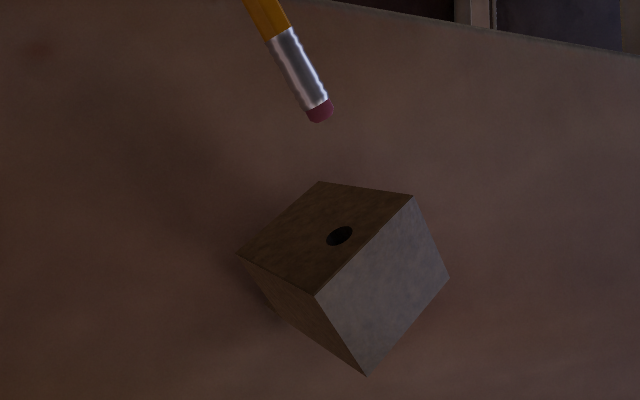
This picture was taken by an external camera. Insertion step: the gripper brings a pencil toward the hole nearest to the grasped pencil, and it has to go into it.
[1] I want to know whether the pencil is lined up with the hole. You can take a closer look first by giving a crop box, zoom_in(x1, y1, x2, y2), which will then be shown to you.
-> zoom_in(220, 0, 500, 280)
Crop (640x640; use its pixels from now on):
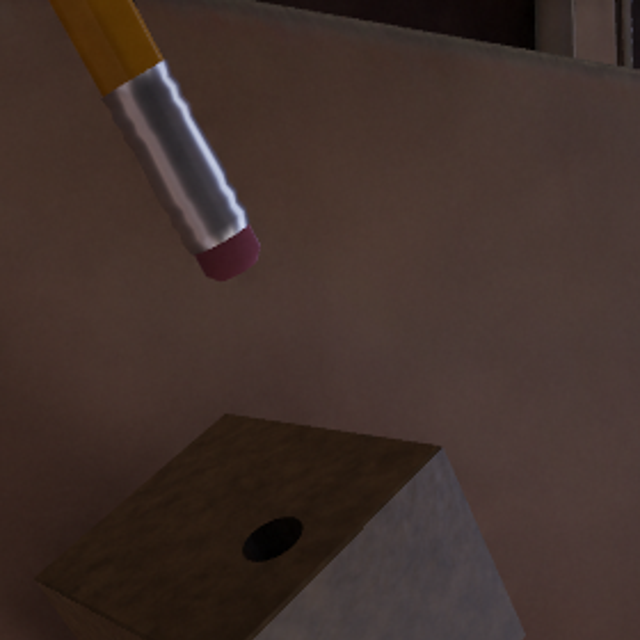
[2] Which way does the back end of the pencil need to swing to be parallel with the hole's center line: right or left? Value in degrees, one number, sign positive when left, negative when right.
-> -1
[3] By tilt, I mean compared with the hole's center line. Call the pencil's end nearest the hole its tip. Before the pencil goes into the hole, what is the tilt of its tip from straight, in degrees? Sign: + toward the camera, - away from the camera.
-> +6°
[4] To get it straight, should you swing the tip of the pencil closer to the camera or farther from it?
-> farther
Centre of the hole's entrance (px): (272, 539)
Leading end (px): (238, 270)
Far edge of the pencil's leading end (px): (234, 265)
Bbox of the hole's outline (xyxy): [242, 517, 302, 561]
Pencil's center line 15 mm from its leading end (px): (168, 143)
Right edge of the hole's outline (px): (301, 523)
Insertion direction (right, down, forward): [0.44, 0.78, 0.44]
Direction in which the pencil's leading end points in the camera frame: [0.48, 0.81, 0.34]
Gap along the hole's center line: 32.9 mm
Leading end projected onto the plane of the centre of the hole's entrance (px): (355, 501)
